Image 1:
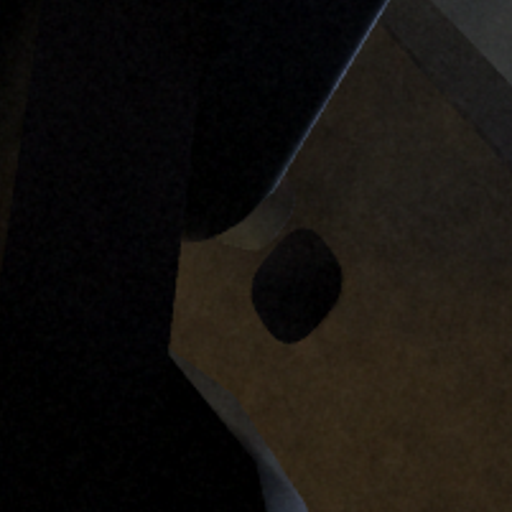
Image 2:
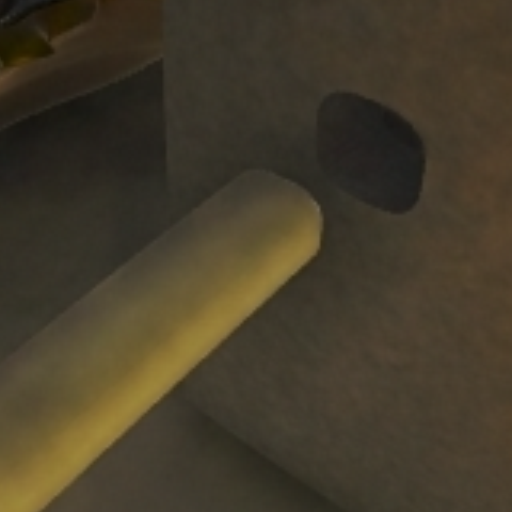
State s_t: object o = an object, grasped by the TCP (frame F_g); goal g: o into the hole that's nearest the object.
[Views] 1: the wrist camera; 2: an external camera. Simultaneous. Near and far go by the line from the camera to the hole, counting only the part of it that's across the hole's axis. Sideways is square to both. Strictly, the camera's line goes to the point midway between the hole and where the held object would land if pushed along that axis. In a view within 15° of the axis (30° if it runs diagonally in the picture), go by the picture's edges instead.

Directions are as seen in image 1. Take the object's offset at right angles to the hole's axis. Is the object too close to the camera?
No.
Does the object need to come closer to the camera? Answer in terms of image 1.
Yes.
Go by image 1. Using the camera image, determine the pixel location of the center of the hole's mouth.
(295,285)
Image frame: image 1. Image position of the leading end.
(266,208)
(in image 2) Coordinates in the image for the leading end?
(285,207)
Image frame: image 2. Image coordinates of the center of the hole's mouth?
(367,153)
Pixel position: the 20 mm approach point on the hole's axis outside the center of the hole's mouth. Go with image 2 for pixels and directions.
(232,245)
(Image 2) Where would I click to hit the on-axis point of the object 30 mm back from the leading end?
(75,389)
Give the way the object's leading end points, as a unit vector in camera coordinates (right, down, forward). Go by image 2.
[0.50, -0.50, 0.71]
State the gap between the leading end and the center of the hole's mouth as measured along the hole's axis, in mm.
6 mm
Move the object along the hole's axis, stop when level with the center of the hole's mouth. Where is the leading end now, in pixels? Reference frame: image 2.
(321,183)
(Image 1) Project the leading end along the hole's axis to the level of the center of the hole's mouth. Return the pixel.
(296,218)
